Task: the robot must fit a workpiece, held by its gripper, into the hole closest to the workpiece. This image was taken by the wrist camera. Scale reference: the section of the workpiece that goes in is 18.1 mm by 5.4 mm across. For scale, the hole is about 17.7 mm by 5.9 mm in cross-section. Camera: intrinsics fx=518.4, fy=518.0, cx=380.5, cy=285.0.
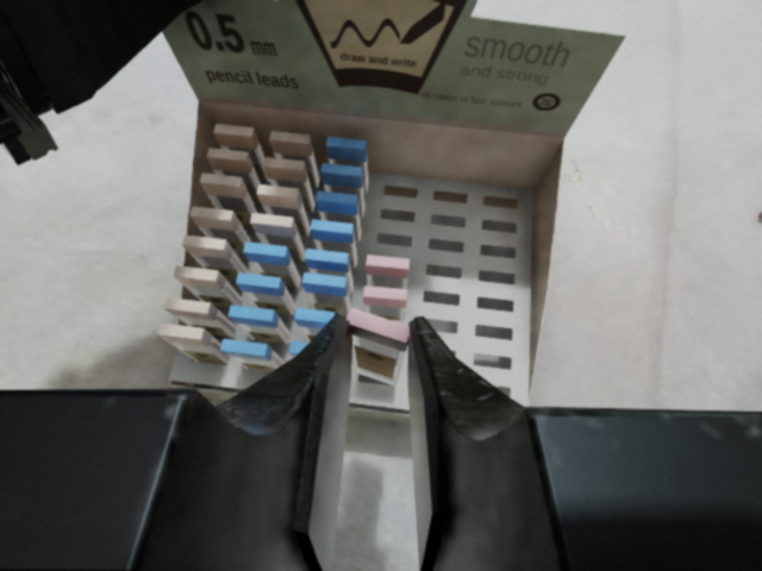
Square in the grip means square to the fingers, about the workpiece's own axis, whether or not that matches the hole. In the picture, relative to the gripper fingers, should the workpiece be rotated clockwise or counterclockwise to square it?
It should be rotated counterclockwise.
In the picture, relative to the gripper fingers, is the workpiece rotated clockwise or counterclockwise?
It's rotated clockwise.
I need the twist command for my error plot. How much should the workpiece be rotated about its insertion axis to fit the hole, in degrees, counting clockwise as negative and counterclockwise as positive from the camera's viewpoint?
12°
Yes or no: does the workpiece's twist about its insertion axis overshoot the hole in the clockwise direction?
Yes
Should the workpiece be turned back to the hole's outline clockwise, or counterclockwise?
counterclockwise
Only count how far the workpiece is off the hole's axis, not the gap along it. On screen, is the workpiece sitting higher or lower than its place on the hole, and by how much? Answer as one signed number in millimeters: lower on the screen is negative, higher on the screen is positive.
-3.2 mm
